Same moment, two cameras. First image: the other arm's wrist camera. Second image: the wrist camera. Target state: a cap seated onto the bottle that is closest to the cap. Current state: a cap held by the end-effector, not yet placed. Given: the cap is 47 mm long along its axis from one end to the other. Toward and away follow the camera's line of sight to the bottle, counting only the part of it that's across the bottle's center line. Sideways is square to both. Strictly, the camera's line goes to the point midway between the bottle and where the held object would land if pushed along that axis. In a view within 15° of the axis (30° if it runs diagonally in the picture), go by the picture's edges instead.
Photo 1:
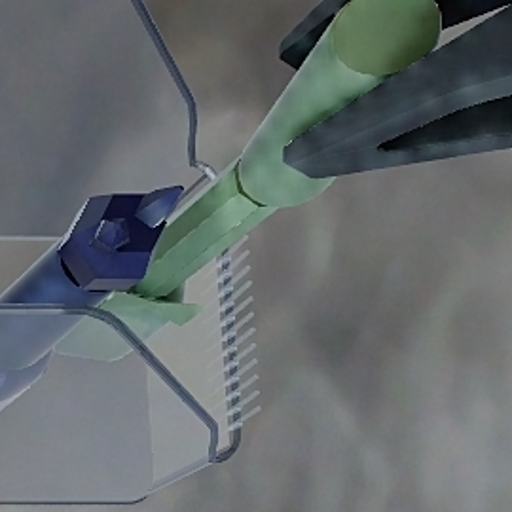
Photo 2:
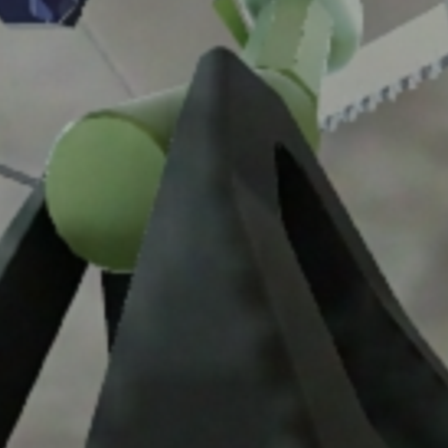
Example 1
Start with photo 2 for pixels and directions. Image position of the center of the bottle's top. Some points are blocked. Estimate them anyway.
(270, 110)
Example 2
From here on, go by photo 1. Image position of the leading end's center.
(288, 164)
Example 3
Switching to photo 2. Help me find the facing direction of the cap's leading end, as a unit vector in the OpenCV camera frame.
[0.48, -0.06, 0.87]
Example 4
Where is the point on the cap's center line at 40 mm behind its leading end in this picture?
(138, 181)
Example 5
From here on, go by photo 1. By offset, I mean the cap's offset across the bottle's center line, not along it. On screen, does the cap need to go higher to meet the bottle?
Yes
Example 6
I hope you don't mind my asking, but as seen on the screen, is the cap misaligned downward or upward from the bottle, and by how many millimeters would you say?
Downward, 1.3 mm
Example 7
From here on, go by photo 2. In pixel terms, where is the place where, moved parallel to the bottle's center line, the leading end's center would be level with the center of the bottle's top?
(263, 115)
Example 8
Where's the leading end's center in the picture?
(257, 133)
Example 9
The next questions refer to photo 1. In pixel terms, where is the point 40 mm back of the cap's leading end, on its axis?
(368, 54)
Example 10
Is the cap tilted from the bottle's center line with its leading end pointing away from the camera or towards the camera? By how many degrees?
away, 18 deg
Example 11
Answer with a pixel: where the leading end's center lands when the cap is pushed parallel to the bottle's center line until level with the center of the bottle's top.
(265, 182)
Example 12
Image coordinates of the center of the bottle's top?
(265, 176)
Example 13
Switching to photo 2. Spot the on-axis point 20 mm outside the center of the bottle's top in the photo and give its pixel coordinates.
(255, 165)
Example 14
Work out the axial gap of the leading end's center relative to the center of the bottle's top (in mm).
7.0 mm
